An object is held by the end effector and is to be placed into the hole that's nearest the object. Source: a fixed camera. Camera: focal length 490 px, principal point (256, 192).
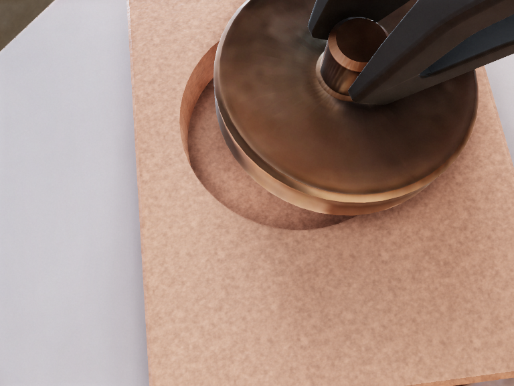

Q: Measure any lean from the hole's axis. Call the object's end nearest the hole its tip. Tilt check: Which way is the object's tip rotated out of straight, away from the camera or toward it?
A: The tip is rotated 3° toward the camera.

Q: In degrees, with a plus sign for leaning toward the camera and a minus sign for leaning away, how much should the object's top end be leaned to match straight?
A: +3°

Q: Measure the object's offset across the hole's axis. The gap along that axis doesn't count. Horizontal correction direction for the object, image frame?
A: left

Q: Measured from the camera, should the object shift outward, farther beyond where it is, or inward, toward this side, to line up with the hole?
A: Inward

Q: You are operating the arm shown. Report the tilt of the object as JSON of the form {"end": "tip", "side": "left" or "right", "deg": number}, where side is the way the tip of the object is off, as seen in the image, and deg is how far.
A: {"end": "tip", "side": "left", "deg": 3}
